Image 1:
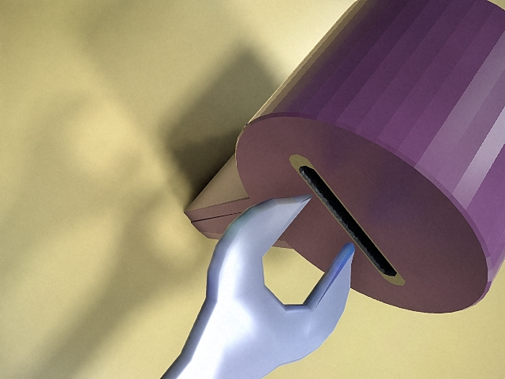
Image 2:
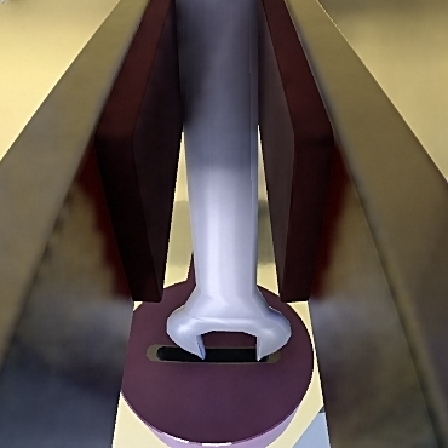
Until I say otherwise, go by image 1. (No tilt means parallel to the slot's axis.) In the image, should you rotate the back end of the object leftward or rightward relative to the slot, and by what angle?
Rightward, 3°
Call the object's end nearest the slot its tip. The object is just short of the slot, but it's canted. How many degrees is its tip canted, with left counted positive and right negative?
-3°
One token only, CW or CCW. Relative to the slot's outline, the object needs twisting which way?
CCW
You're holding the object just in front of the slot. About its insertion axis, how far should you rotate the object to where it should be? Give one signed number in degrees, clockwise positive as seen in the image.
-3°
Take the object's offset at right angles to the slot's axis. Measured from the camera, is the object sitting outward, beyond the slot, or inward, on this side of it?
Inward
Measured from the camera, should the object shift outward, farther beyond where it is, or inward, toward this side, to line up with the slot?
Outward
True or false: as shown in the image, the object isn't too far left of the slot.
False
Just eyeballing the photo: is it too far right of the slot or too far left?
It's too far left.
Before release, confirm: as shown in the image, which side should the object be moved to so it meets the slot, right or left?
Right
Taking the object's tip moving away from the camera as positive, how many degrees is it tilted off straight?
-5°
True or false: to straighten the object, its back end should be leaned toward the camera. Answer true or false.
true
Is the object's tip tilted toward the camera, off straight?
Yes.
